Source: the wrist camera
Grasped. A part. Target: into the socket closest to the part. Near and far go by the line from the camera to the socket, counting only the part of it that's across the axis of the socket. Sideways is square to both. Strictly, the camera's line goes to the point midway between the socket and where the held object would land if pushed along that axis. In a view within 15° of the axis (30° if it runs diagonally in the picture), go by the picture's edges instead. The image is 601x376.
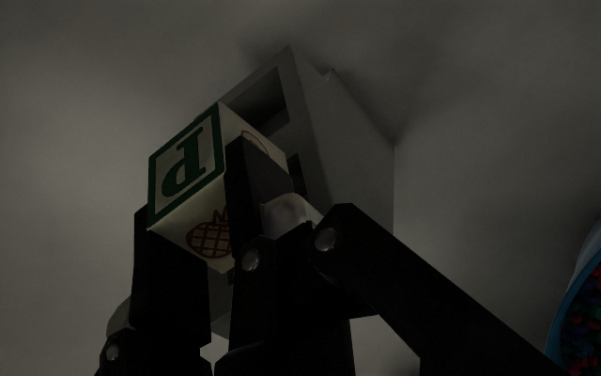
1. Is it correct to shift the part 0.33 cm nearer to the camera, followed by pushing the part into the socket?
Not yet. That move goes the wrong way. Move the part 0.33 cm further from the camera. Then slide it straight in.
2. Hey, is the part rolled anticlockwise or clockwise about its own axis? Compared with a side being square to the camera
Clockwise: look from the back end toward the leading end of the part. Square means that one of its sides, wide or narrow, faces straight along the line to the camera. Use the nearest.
Clockwise
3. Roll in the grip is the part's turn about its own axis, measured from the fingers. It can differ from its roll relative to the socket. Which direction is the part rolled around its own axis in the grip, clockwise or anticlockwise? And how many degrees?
0 degrees
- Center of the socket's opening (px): x=264, y=217
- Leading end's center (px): x=255, y=212
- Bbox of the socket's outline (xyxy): [220, 152, 316, 286]
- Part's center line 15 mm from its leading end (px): x=220, y=188
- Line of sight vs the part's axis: 54 degrees
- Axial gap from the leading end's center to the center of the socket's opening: 0.61 cm
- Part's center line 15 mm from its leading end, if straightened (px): x=221, y=188
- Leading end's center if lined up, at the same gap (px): x=251, y=208
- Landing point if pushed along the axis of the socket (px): x=268, y=221
